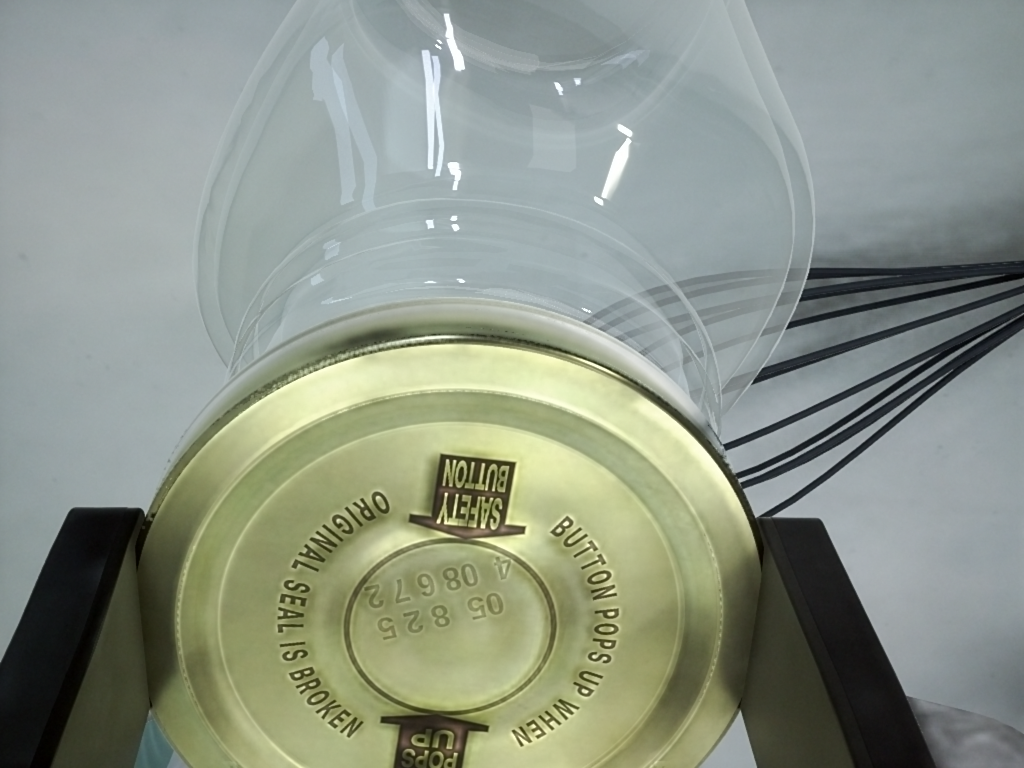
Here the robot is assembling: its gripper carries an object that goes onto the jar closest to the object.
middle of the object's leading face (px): [451, 577]
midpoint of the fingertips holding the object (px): [452, 549]
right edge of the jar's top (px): [714, 515]
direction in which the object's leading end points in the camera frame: [-0.06, -0.40, 0.91]
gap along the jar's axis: 13.8 mm
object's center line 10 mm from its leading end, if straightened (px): [441, 653]
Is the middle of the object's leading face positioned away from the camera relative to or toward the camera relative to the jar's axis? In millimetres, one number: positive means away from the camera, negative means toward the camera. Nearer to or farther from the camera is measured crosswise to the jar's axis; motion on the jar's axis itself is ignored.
0.5
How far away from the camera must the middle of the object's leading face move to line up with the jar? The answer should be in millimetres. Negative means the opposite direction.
-0.5
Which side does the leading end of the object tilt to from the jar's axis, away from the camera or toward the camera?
away
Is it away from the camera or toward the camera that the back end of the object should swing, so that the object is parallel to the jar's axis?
away
